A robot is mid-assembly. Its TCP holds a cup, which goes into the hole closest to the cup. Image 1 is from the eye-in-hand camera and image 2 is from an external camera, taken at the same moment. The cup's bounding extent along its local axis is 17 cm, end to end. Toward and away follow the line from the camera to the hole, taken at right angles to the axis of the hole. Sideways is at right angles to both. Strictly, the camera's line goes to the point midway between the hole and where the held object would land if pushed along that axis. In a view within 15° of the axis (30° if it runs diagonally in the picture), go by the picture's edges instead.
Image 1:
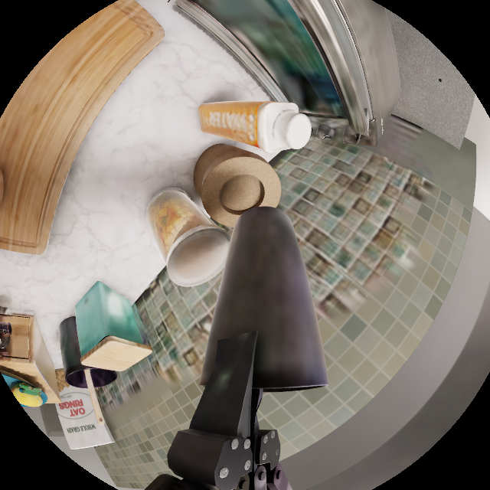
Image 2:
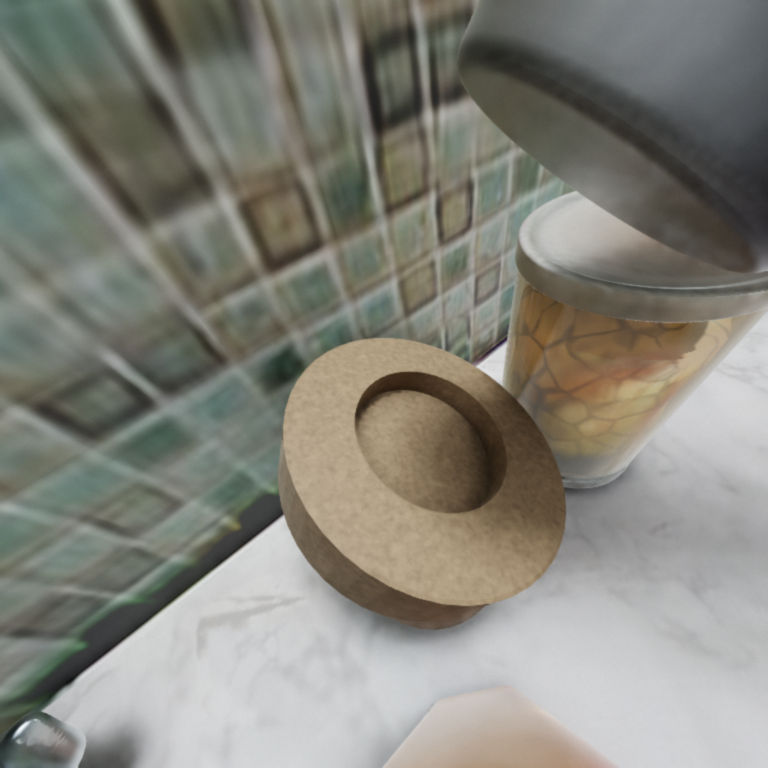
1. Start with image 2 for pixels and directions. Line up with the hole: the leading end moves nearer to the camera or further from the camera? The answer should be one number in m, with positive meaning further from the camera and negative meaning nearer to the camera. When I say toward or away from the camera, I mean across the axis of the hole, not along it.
0.013

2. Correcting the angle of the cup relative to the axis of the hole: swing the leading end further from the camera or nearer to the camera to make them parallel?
Further

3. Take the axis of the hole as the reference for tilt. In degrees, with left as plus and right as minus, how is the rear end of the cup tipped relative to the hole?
-8°

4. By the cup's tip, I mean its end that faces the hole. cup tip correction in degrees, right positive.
8

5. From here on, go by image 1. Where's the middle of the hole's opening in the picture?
x=242, y=195

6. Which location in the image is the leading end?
x=263, y=230

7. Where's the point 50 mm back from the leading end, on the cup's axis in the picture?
x=263, y=262

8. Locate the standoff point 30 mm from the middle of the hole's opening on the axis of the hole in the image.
x=244, y=205

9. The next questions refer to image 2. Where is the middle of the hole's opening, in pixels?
x=433, y=429

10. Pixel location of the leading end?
x=589, y=176

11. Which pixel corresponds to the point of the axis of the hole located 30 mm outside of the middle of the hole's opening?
x=464, y=386

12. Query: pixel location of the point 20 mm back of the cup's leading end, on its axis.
x=693, y=50

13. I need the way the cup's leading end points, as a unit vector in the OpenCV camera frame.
[-0.47, 0.65, 0.60]

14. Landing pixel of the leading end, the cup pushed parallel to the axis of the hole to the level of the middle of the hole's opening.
x=413, y=441

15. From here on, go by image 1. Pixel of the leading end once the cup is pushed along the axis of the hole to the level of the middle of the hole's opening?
x=249, y=191

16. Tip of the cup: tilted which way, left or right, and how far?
11° to the right
